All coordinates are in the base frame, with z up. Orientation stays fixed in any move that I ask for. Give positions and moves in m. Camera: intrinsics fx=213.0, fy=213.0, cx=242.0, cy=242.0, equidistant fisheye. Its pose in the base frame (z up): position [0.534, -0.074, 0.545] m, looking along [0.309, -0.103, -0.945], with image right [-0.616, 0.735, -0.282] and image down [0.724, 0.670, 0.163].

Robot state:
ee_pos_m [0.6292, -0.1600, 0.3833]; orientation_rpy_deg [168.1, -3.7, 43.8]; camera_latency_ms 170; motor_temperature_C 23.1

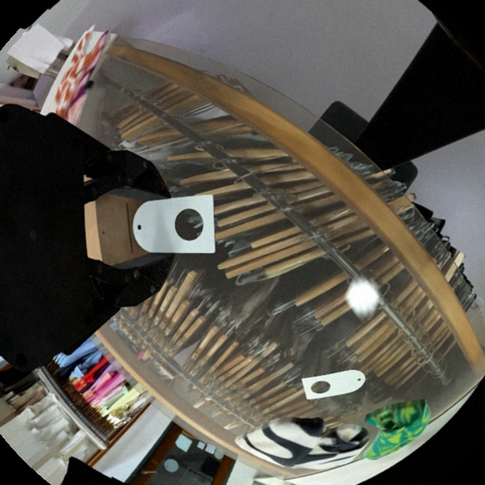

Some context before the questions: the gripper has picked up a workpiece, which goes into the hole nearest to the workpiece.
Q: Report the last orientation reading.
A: [168.1, -3.7, 43.8]
